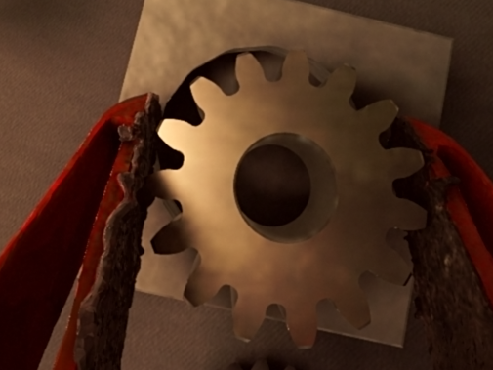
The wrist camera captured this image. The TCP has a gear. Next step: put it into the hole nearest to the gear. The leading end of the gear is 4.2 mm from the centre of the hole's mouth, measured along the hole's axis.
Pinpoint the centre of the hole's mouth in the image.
[262, 153]
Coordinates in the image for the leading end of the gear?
[271, 184]
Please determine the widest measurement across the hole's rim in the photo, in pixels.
221
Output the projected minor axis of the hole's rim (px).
213
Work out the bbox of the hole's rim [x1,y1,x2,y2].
[154, 46, 367, 266]
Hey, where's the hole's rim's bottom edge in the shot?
[263, 267]
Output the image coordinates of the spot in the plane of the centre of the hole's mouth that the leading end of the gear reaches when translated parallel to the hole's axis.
[268, 180]
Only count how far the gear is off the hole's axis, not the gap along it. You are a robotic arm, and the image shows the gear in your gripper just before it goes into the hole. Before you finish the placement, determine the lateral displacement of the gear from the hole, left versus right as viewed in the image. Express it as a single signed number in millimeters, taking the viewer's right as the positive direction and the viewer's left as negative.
+1.1 mm
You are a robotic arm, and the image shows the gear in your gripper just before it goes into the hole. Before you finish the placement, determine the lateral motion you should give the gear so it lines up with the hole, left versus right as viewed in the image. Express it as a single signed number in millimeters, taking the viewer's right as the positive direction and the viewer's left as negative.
-1.1 mm
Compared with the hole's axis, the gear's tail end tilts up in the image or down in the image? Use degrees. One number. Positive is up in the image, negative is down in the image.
+10
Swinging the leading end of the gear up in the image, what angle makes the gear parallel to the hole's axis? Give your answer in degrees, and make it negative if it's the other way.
+10
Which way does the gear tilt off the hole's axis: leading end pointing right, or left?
Right
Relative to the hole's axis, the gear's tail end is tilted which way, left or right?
Left
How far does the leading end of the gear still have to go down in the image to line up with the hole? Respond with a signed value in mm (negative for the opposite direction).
-5.4
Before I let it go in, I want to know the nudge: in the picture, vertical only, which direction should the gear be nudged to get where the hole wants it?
Up
